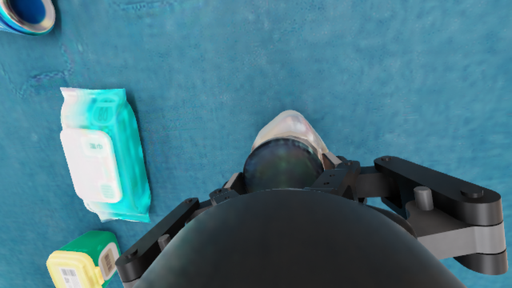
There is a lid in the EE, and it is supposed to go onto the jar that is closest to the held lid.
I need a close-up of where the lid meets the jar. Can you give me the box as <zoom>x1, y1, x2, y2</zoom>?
<zoom>210, 90, 360, 240</zoom>
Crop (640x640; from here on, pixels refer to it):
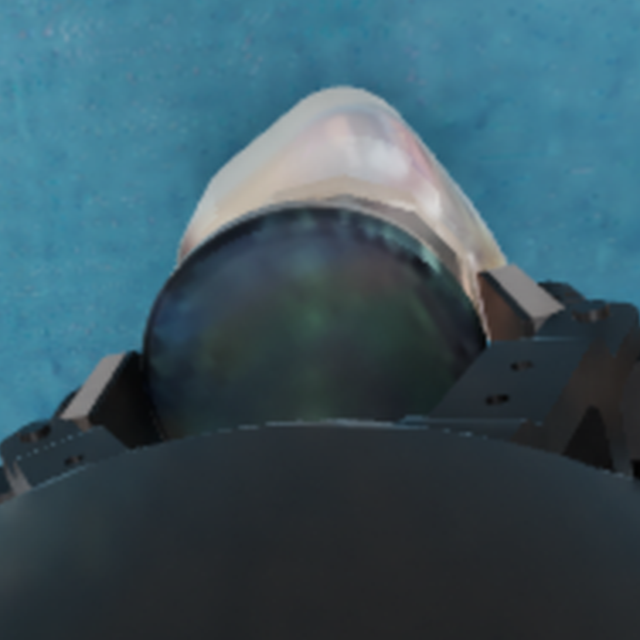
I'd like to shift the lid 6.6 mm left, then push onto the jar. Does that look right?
No. That move goes the wrong way. Swing the lid's tail end 6° farther from the camera, pivoting on its leading end. Shift the lid 6.6 mm right. Then push it straight on.
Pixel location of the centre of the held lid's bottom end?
(313, 361)
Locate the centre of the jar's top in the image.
(342, 319)
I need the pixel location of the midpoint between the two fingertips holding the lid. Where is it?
(314, 359)
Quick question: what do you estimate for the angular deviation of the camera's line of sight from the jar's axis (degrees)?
23°
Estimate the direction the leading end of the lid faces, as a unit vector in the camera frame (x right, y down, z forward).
[0.12, -0.19, 0.97]
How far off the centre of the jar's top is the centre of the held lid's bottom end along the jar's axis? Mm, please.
20.4 mm
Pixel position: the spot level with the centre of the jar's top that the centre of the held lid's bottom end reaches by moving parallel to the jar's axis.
(312, 322)
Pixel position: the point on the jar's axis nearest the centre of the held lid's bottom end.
(346, 359)
